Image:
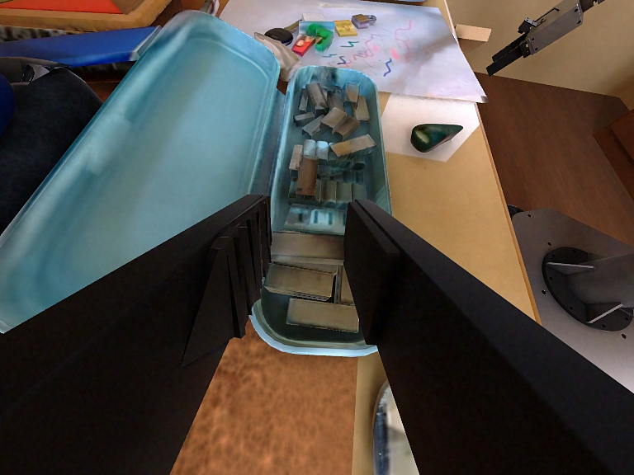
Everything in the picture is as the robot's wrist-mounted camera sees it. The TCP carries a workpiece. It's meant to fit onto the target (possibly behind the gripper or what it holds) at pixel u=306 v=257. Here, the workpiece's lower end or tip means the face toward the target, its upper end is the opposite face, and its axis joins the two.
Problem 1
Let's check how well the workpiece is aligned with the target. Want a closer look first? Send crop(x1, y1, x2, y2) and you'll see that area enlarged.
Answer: crop(250, 190, 390, 330)
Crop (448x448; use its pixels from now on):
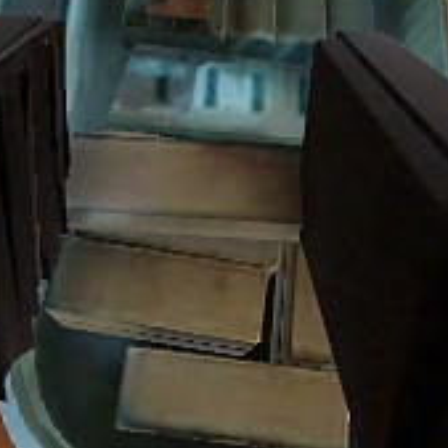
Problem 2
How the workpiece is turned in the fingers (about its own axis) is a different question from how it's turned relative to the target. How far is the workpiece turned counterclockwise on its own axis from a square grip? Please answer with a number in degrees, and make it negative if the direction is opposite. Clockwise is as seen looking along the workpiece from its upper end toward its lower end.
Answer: -2
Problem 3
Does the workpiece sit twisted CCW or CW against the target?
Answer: It sits twisted 6° CCW.
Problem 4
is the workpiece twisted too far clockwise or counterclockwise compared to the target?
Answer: counterclockwise
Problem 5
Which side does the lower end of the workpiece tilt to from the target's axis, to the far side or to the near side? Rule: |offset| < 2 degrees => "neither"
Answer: Near side
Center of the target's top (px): (181, 216)
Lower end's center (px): (186, 196)
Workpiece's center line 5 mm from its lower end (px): (186, 181)
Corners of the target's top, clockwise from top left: (87, 165), (288, 199), (280, 269), (69, 234)
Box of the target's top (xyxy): [69, 165, 288, 269]
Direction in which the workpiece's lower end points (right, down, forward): [-0.06, 0.48, 0.87]
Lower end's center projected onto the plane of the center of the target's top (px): (184, 214)
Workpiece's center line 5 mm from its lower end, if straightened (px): (187, 184)
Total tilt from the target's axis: 5 degrees
